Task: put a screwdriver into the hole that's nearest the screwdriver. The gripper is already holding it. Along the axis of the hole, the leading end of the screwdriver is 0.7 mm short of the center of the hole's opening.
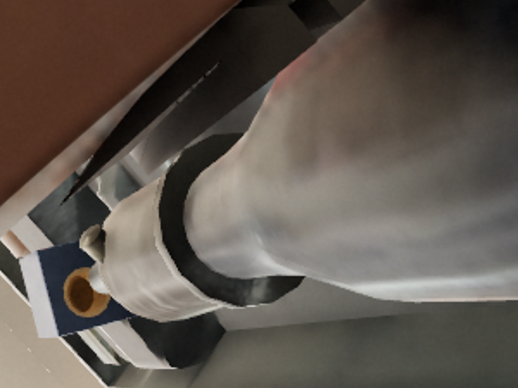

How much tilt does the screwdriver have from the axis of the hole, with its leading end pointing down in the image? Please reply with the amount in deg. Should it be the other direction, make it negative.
1
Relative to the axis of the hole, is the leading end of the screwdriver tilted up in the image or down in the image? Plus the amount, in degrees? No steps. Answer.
Down, 1 deg
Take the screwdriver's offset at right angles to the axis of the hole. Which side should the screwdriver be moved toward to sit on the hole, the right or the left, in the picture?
left
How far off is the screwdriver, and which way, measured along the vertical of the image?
3.4 mm toward the top
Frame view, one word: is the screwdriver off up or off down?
up
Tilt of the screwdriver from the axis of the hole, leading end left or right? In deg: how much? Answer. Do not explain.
0 deg
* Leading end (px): (104, 277)
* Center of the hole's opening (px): (87, 292)
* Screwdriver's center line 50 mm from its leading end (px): (177, 250)
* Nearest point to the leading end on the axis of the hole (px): (87, 292)
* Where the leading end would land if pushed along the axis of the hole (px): (103, 277)
